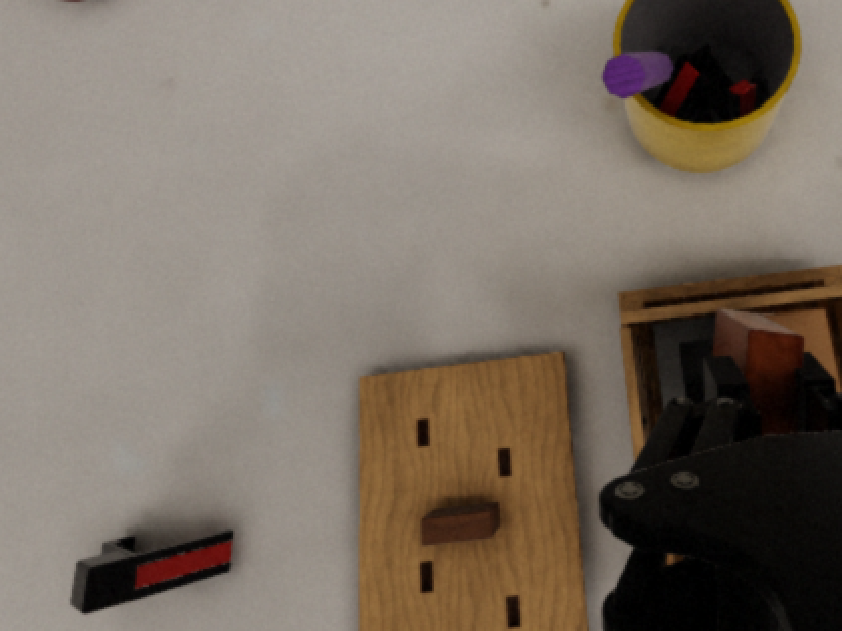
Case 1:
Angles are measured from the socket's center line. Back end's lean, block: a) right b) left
a

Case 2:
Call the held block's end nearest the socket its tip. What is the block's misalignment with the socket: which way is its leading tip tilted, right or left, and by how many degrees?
Left, 4.7 degrees

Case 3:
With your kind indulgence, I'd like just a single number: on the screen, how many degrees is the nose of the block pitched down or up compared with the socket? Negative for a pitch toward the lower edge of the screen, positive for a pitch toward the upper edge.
+5.9°

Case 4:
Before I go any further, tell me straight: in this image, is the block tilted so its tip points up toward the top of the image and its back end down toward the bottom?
Yes

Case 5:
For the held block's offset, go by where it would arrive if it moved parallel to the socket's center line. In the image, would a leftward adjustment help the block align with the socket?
Yes

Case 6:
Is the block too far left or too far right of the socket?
right

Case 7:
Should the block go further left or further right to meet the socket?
left

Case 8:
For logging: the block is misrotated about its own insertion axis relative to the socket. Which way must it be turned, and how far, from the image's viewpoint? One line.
counterclockwise 14.1 degrees

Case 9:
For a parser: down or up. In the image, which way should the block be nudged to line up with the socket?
down

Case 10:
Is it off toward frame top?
Yes

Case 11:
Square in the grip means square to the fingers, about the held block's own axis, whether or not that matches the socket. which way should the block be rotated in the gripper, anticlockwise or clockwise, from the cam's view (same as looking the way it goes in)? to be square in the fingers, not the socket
anticlockwise

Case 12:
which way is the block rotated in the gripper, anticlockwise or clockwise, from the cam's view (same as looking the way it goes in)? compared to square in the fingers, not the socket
clockwise

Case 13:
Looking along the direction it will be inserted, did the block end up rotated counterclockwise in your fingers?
No
